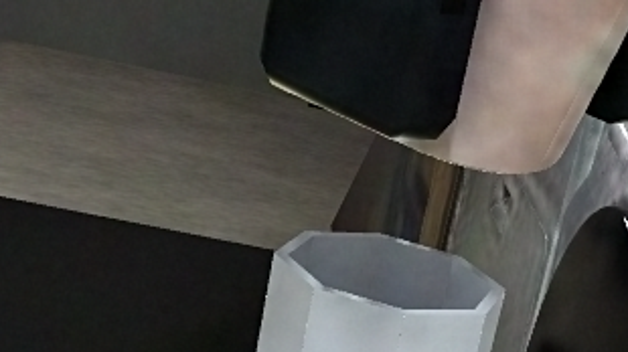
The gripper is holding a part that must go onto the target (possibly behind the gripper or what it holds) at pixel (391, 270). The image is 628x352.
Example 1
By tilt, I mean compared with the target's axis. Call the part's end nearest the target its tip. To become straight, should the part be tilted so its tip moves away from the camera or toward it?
It should be tilted so its tip moves toward the camera.

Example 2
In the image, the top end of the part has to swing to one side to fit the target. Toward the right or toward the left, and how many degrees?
Toward the left, 12.2°
